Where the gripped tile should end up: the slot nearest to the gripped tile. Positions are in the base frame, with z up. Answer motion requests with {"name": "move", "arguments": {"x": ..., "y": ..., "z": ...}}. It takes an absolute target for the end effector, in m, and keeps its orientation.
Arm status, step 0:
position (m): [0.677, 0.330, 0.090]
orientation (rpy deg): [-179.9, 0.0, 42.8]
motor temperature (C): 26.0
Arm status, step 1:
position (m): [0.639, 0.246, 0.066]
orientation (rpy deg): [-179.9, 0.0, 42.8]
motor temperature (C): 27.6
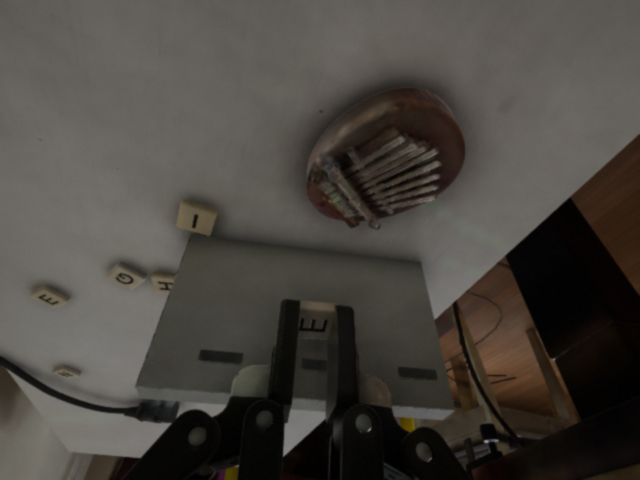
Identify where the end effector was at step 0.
[0.677, 0.330, 0.090]
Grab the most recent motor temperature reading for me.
27.6 C
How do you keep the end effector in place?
{"name": "move", "arguments": {"x": 0.639, "y": 0.246, "z": 0.066}}
